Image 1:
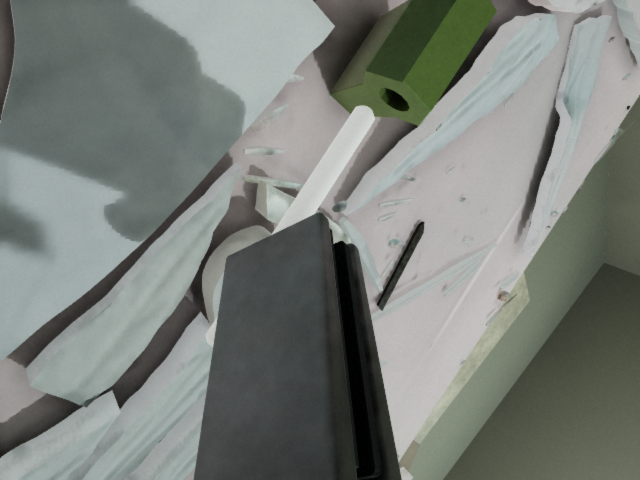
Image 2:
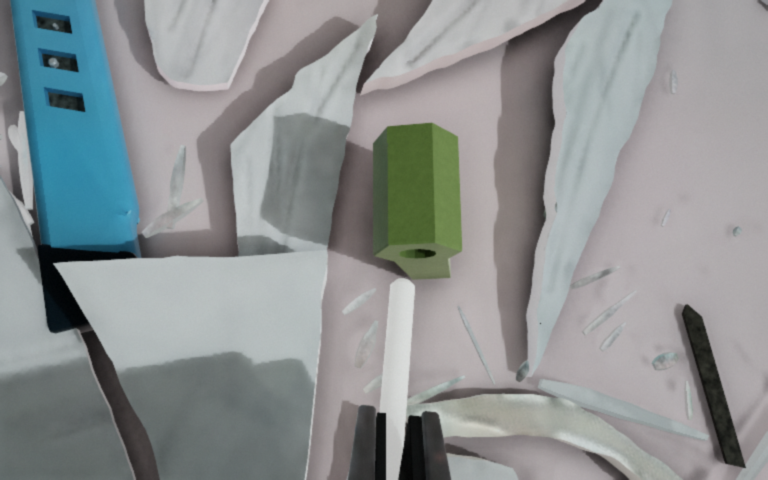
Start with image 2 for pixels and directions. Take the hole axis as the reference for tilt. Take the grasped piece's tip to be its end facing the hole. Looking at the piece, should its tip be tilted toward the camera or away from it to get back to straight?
toward

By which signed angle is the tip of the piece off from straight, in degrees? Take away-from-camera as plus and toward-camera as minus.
+8°

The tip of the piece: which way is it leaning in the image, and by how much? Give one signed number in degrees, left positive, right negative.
-5°

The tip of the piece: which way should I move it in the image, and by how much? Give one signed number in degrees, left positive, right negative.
5°

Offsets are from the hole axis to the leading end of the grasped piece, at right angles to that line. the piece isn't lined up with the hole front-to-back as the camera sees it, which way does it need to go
forward, toward the camera

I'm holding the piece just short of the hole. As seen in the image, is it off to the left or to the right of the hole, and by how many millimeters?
To the left, 4.1 mm

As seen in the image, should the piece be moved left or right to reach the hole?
Right

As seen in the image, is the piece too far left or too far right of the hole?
Too far left
